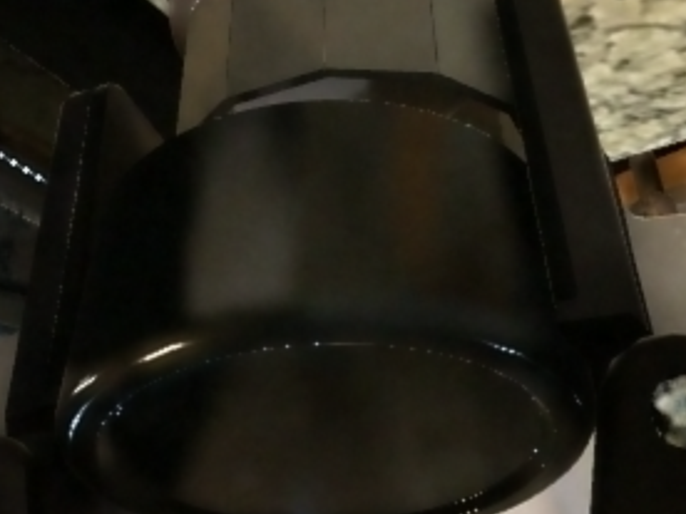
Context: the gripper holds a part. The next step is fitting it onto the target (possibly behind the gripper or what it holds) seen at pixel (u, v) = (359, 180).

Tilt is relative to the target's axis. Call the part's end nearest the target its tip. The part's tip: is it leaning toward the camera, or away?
away
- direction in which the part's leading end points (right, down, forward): [0.01, -0.70, 0.72]
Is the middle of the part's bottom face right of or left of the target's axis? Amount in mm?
left, 3.2 mm
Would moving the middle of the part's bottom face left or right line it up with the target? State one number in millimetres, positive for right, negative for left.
3.2
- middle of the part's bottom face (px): (330, 245)
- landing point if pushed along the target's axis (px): (329, 178)
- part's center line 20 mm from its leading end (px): (329, 445)
